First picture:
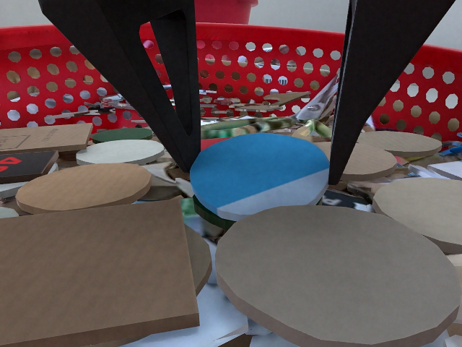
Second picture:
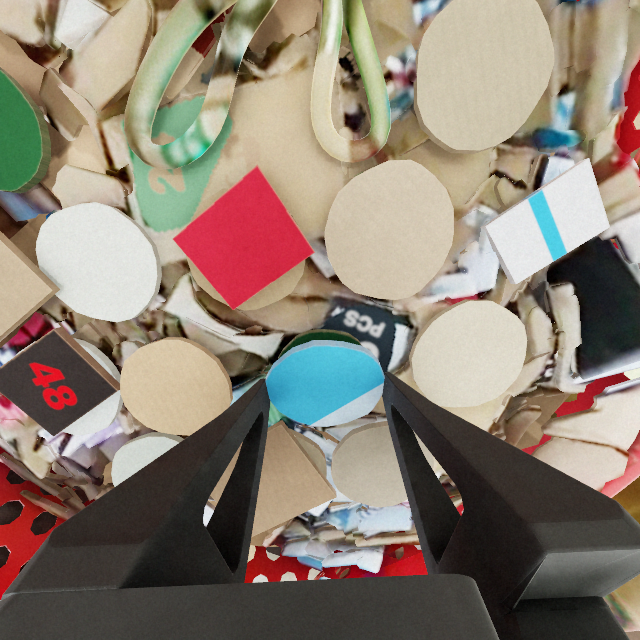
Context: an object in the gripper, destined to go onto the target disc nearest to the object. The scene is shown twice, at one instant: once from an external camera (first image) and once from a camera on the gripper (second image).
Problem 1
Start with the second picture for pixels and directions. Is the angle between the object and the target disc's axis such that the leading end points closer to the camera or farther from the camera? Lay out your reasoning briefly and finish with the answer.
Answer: If it were straight, the object would be seen about 31° from end-on
It's seen about 47° from end-on
Its rear end leans 47 - 31 = 16° farther from the camera, so its leading end points closer to the camera
=> Closer
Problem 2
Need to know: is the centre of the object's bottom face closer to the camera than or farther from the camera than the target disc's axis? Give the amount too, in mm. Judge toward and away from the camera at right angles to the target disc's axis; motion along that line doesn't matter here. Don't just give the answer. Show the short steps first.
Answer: The second picture: leading end at [325, 384], target disc at [324, 377]
The first picture: leading end at [258, 174], target disc at [257, 193]
Let g be the gap along the axis, d the offset away from the second picture's camera, and s the offset to the right in the second picture
s ≈ 0.1 mm
In the second picture it looks 3.3 mm out along the axis: 0.48 g + 0.87 d = 3.3
In the first picture it looks 7.7 mm out along the axis: 0.91 g - 0.4 d - 0.08 s = 7.7
Solving: g = 8.2 mm, d = -0.7 mm
=> 0.7 mm closer
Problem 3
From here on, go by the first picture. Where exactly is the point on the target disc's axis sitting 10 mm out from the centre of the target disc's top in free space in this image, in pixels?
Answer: [257, 170]
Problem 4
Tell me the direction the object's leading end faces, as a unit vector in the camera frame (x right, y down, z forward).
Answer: [0.10, 0.80, 0.59]
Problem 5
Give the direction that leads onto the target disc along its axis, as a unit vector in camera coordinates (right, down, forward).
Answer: [0.02, 0.94, 0.35]
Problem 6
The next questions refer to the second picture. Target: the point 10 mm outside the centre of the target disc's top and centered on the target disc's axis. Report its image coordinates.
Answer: [325, 388]
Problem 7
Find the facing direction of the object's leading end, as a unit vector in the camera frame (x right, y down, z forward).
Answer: [-0.03, -0.52, 0.85]
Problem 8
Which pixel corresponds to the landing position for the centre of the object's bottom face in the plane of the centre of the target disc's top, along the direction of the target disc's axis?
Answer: [324, 376]
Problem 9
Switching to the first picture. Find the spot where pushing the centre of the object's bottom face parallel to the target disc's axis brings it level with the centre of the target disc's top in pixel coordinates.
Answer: [258, 192]
